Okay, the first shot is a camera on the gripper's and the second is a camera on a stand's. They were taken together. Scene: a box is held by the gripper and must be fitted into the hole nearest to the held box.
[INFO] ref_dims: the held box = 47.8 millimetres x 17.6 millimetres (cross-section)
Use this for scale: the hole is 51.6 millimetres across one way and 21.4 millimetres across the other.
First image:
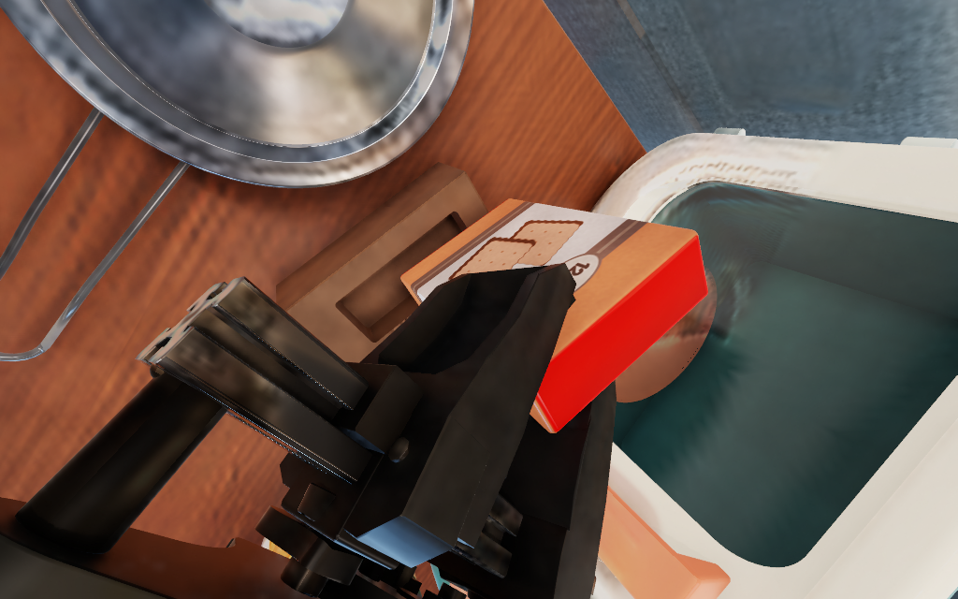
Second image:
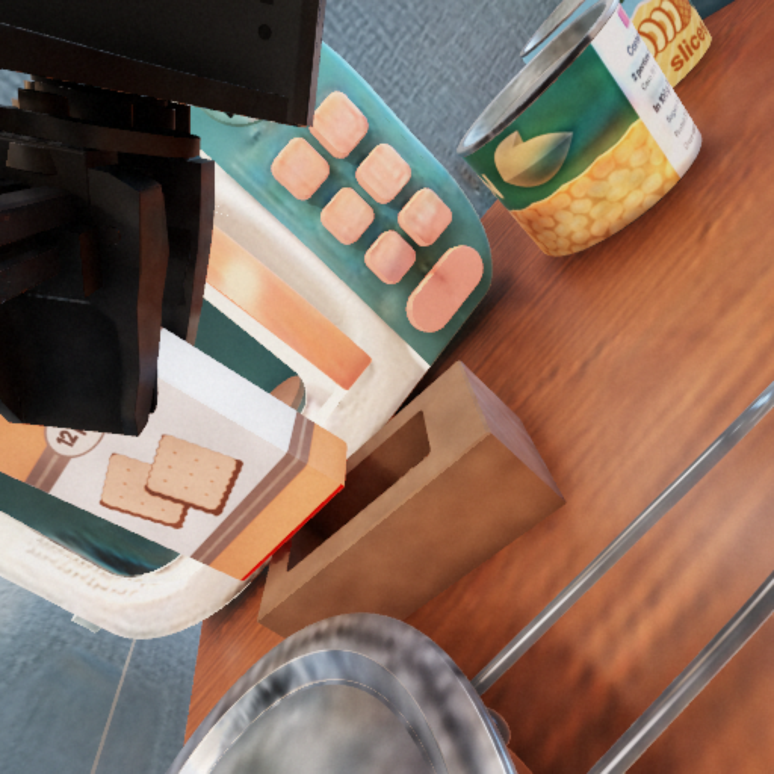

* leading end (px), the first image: (466, 255)
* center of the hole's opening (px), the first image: (413, 278)
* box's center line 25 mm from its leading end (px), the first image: (503, 273)
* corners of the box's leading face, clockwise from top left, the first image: (397, 275), (508, 196), (526, 237), (424, 314)
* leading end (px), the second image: (296, 514)
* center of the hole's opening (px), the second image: (355, 489)
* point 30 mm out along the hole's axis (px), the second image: (265, 421)
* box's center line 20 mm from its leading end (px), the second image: (233, 480)
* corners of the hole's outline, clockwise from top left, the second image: (296, 518), (422, 408), (431, 453), (285, 574)
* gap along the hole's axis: 4 mm
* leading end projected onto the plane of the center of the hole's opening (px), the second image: (307, 522)
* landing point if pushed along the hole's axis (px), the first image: (462, 251)

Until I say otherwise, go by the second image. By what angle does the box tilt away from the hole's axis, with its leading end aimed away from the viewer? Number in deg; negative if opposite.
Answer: 0

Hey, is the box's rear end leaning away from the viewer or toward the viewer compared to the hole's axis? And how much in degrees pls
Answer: 0°

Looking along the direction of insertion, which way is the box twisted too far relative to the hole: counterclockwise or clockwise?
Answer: clockwise

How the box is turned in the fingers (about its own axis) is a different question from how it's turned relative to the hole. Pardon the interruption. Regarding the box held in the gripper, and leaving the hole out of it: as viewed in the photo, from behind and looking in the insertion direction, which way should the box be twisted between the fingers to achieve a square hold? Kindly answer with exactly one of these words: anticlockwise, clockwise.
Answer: anticlockwise

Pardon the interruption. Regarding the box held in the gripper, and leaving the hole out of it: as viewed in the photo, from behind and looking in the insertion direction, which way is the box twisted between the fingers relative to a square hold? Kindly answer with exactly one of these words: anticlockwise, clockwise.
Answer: clockwise

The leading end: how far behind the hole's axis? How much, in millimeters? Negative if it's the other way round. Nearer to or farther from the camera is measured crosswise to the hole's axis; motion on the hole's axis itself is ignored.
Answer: 14

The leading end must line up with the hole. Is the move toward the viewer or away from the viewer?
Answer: toward

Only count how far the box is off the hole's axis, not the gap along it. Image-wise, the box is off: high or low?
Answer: Low

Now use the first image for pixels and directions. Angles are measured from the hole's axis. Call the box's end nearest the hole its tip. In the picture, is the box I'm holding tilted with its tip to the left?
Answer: Yes
